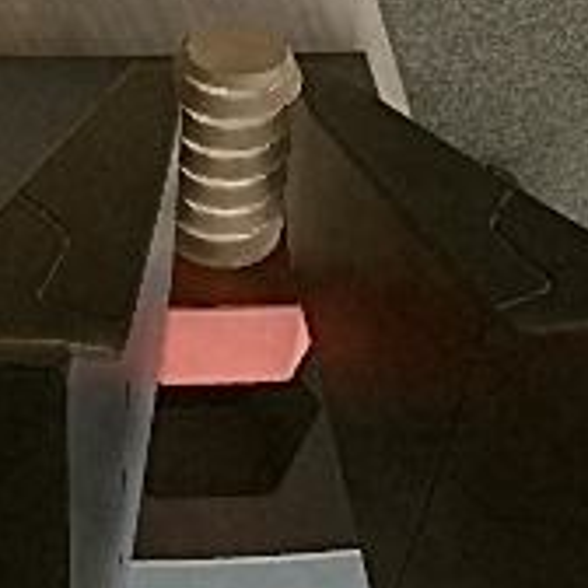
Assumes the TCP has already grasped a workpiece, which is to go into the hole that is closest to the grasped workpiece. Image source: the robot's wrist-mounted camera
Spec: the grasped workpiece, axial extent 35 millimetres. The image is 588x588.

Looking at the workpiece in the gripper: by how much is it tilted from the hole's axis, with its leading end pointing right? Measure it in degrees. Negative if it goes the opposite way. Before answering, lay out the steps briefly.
Leading end at (214, 306)
30 mm back along its center line: (236, 91)
If it were straight, that would be at (234, 111)
The difference has a component of 0.0 px left
At about 10.43 px/mm, that's 0.0 / 10.43 = 0.0 mm
Its rear end leans asin(0.0 / 30) = 0° that way
Final answer: 0

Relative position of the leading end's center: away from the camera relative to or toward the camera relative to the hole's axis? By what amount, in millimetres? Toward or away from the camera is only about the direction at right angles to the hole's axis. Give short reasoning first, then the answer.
Leading end at (214, 306), hole at (206, 409)
Gap along the axis ≈ 25.6 mm
Pushed straight in, it lands at (201, 422)
Its miss has a component of 13.7 px toward the camera
Scale that way ≈ 6.21 px/mm
Offset = 13.7 / 6.21 = 2.2 mm
Final answer: 2.2 mm toward

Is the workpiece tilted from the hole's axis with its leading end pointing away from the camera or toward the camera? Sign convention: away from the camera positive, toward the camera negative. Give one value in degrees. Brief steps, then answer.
If it were straight, the workpiece would be seen about 38° from end-on
It's seen about 44° from end-on
Its rear end leans 44 - 38 = 6° away from the camera, so its leading end points toward the camera
Final answer: -6
